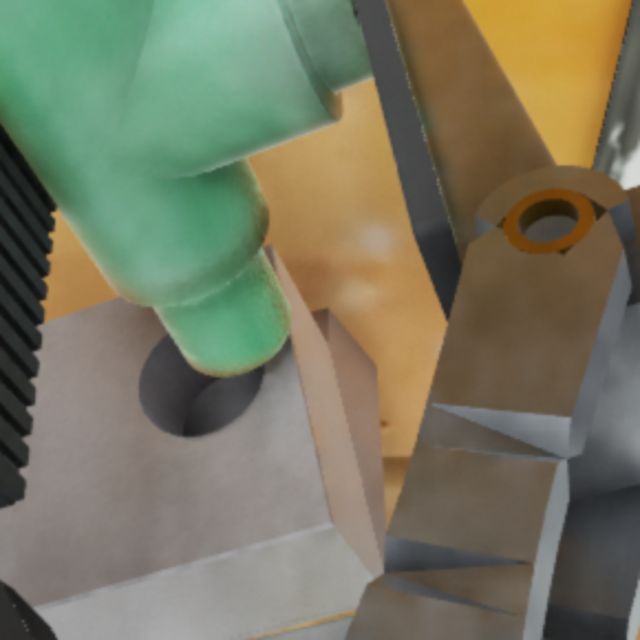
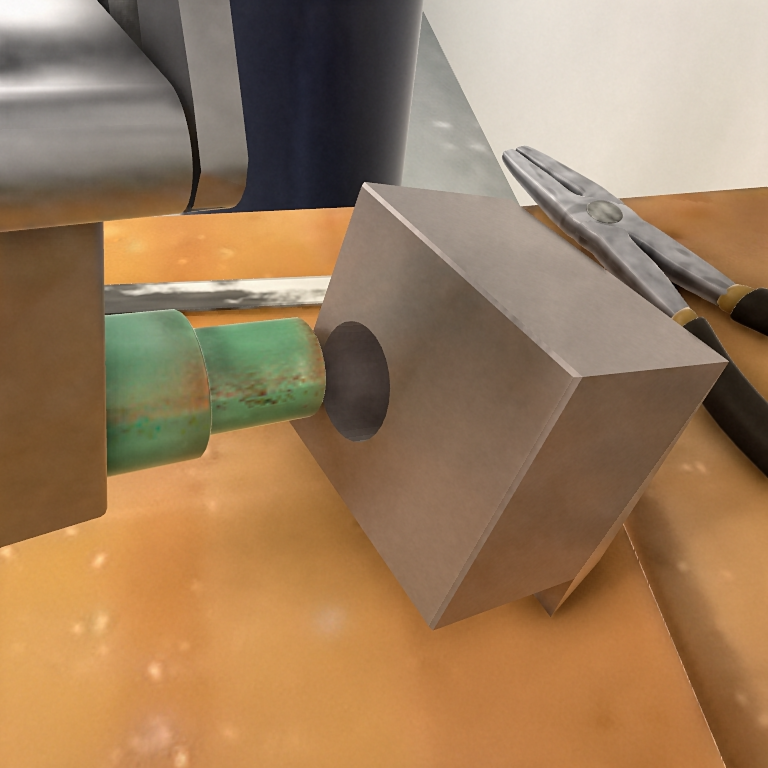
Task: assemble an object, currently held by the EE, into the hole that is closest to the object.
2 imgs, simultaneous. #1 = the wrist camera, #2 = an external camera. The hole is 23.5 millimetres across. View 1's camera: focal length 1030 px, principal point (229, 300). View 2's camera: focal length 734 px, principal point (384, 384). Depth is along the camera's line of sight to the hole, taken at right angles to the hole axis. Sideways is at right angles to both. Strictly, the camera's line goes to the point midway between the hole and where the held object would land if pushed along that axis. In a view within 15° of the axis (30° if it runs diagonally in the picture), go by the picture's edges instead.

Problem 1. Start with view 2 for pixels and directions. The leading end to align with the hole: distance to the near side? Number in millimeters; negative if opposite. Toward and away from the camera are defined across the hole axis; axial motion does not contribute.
9.0

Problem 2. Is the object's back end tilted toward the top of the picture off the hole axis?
no

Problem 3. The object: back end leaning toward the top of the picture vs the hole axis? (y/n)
no

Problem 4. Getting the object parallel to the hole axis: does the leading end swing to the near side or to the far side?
far side

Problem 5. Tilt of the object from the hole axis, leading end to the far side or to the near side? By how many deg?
4.6° to the near side

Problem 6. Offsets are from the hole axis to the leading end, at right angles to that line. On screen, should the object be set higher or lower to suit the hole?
lower

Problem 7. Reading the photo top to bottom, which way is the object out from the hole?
Toward the top
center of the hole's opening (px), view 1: (200, 375)
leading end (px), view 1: (237, 329)
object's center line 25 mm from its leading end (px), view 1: (181, 234)
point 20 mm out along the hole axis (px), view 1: (154, 317)
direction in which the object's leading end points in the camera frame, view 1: [0.34, 0.60, 0.72]
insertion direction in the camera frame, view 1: [0.34, 0.51, 0.79]
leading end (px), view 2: (303, 366)
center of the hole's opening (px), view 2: (352, 381)
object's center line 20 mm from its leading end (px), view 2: (206, 381)
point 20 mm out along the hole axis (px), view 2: (260, 389)
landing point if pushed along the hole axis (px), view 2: (325, 365)
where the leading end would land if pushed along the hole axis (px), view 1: (247, 345)
